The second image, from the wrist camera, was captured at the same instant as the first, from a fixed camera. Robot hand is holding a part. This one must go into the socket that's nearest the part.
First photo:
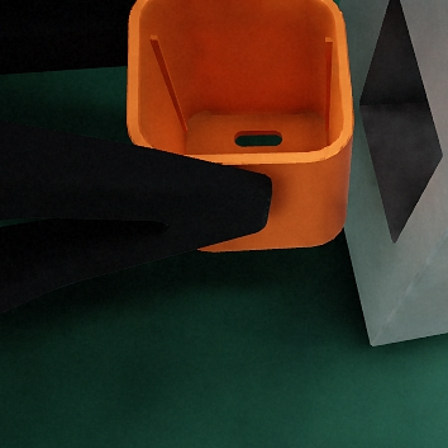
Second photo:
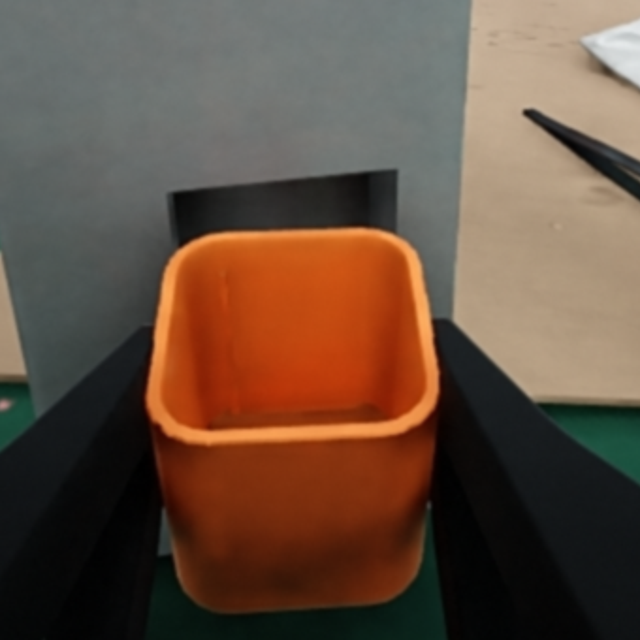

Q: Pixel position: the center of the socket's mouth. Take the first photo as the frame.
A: [394, 125]
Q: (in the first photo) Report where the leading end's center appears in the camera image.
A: [346, 128]
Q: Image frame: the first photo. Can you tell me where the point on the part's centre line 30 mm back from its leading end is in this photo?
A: [164, 130]
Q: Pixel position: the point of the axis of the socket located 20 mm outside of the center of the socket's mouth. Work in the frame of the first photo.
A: [282, 132]
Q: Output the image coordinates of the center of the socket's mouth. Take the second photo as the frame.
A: [289, 283]
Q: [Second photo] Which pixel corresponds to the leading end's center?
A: [296, 322]
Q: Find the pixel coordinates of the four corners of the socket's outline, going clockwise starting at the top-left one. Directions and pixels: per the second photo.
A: [166, 192], [398, 168], [393, 361], [188, 390]
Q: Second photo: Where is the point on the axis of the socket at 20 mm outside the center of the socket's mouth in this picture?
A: [308, 377]
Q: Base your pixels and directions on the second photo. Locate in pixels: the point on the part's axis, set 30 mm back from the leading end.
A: [298, 518]
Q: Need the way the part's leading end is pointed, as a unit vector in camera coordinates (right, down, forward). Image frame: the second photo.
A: [-0.07, -0.54, 0.84]
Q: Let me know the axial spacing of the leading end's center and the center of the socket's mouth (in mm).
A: 8.8 mm
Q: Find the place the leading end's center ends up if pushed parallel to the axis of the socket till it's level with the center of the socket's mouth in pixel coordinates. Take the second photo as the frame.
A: [288, 284]
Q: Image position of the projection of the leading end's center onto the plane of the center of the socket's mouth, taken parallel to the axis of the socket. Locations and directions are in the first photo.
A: [393, 125]
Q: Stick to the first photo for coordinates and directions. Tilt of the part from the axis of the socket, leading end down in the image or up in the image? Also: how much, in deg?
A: down, 3°
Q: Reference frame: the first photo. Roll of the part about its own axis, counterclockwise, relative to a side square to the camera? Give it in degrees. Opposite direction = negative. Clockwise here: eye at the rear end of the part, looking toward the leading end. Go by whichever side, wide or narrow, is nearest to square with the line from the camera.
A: 31
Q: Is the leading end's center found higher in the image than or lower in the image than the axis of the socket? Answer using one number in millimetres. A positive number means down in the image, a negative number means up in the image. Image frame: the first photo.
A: 0.0
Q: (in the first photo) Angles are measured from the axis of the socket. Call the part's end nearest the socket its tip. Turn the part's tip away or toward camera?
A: away
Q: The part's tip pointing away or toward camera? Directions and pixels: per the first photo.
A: toward
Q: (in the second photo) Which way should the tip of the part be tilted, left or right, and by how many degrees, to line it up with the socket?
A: Left, 8 degrees
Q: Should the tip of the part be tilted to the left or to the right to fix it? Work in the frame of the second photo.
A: The tip should be tilted to the left.
